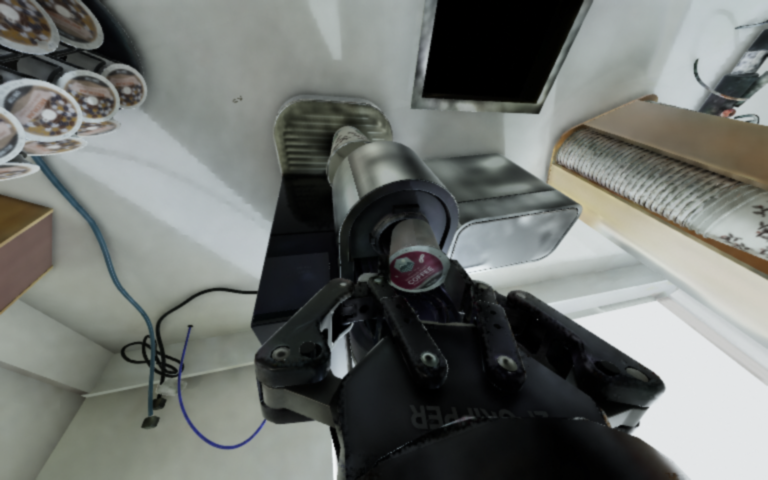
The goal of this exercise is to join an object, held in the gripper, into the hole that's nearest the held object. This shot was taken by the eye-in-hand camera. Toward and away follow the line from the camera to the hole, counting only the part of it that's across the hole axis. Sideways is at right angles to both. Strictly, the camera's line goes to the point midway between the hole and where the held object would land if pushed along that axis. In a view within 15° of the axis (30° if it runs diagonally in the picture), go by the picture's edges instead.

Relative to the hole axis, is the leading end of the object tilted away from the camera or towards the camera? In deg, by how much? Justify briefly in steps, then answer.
If it were straight, the object would be seen about 46° from end-on
It's seen about 37° from end-on
Its rear end leans 46 - 37 = 9° towards the camera, so its leading end points away from the camera
Answer: Away, 9°

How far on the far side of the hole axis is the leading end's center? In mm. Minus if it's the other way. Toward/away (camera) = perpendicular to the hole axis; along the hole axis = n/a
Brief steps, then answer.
Leading end at (412, 235), hole at (402, 238)
Gap along the axis ≈ 5.7 mm
Pushed straight in, it lands at (410, 231)
Its miss has a component of 3.4 px towards the camera
Scale that way ≈ 0.75 px/mm
Offset = 3.4 / 0.75 = 4.5 mm
Answer: -4.5

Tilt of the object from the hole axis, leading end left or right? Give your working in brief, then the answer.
Leading end at (412, 235)
30 mm back along its center line: (415, 257)
If it were straight, that would be at (423, 259)
The difference has a component of 7.3 px left
At about 1.25 px/mm, that's 7.3 / 1.25 = 5.8 mm
Its rear end leans asin(5.8 / 30) = 11° that way, so its leading end points right
Answer: Right

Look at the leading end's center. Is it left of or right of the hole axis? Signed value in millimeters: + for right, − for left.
+9.4
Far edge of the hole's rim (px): (409, 253)
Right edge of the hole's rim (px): (424, 228)
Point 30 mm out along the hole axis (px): (412, 262)
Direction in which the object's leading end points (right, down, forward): [0.02, -0.61, 0.79]
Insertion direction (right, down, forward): [-0.23, -0.66, 0.72]
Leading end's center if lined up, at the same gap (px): (404, 242)
